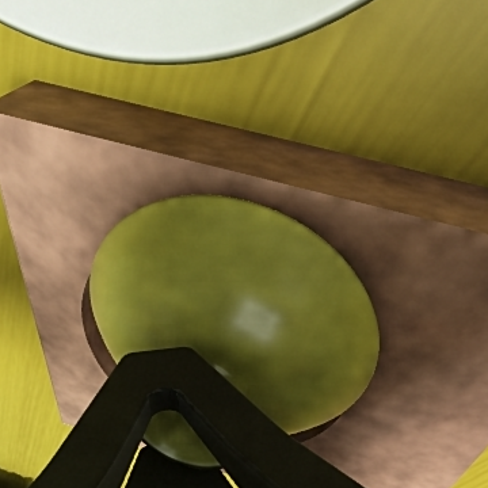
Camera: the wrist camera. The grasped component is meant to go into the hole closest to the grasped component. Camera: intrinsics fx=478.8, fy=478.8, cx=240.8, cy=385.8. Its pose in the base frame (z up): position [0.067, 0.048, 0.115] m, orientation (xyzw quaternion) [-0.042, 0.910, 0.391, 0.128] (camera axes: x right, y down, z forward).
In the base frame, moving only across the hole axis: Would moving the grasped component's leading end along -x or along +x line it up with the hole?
+x
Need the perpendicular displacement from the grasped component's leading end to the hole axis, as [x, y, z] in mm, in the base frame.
[5.4, 11.3, 0.0]
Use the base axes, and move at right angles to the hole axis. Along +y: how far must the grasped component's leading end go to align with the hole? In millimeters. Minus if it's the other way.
+11.3
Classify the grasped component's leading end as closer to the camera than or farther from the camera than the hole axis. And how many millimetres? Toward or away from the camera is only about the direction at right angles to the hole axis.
closer, 12.5 mm
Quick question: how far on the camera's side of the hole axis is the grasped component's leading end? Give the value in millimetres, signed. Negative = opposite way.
+12.5
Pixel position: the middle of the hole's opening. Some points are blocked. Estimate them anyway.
x=212, y=360
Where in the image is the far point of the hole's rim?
x=180, y=432
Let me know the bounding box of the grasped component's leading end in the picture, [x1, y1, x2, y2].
[92, 193, 379, 429]
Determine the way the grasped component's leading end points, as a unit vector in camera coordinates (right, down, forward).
[0.27, -0.71, 0.65]
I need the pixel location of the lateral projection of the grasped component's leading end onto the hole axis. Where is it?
x=211, y=363
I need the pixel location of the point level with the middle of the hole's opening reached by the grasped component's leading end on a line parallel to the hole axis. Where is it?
x=229, y=332
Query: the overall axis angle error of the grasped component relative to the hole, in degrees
1°
